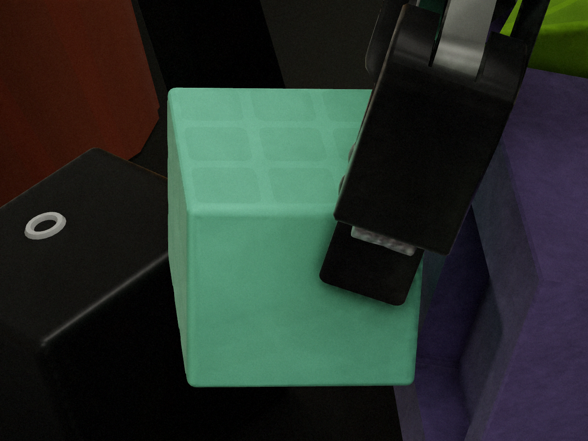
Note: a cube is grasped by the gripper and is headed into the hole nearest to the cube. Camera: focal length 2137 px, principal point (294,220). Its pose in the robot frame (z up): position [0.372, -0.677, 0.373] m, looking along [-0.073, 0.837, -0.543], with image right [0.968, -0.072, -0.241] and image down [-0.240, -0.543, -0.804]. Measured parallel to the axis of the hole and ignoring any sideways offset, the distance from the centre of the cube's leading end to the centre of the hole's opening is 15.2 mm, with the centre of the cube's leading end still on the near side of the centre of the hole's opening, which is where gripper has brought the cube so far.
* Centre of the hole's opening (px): (453,347)
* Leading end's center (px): (401,234)
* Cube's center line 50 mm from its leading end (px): (209,244)
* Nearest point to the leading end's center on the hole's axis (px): (396,338)
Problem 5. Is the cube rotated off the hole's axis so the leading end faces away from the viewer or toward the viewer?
Toward
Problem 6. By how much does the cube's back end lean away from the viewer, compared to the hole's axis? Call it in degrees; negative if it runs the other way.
4
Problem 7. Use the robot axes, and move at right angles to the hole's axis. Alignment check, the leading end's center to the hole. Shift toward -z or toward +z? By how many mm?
-z, 14 mm
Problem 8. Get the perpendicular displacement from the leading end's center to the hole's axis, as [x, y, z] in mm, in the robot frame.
[-7.2, -24.6, -13.8]
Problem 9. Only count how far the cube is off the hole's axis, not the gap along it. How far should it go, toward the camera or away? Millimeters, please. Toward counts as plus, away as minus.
+12 mm
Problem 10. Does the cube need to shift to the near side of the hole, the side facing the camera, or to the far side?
near
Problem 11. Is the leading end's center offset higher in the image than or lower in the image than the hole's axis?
Higher
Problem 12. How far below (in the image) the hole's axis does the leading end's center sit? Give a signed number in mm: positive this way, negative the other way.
-26
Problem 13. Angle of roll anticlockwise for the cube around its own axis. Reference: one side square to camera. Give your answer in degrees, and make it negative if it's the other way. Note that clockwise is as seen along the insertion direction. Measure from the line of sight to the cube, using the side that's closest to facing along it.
-34
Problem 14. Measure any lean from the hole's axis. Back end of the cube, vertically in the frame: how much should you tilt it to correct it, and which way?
12°, up
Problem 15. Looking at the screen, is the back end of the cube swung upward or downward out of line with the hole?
downward
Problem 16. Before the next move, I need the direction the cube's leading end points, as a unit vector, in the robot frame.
[0.96, 0.06, -0.27]
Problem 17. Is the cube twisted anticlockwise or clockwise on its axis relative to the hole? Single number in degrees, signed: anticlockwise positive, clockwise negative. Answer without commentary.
0
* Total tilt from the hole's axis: 13°
